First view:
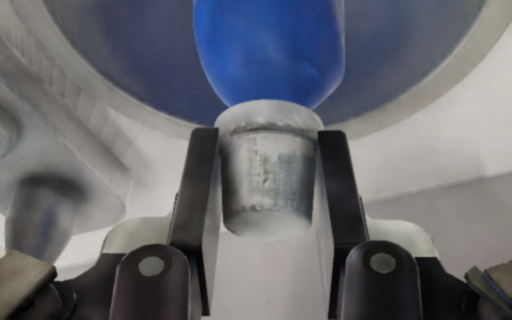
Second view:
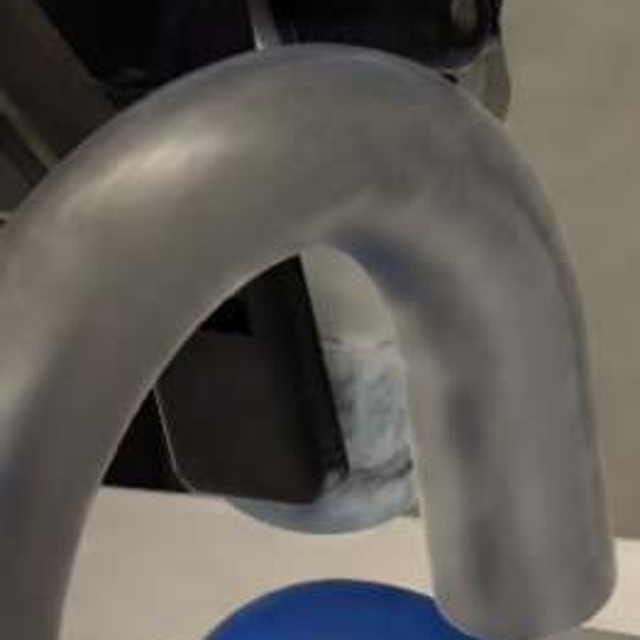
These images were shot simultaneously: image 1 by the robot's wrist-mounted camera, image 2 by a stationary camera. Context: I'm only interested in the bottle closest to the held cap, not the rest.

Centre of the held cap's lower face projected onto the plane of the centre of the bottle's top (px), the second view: (324,596)
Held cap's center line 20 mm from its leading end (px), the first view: (267,207)
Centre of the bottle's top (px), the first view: (267,86)
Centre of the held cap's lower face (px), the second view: (313,466)
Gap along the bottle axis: 17.3 mm
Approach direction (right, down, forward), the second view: [0.03, 0.88, 0.48]
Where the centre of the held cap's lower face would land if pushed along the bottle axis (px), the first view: (270,78)
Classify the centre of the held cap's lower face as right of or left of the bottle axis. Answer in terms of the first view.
Right
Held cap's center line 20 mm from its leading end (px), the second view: (331,325)
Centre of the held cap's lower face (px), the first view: (268,128)
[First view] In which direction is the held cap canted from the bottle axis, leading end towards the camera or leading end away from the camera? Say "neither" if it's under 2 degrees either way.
Towards
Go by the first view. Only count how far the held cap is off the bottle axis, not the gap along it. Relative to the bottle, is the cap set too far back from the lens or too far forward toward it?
Too far forward toward the lens, 2.8 mm.
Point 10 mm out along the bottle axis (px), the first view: (266,114)
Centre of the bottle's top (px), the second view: (338,606)
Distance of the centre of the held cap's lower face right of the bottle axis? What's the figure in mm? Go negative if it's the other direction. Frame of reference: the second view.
-1.5
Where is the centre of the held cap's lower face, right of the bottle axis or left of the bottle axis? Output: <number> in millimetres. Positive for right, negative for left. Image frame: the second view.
-1.5
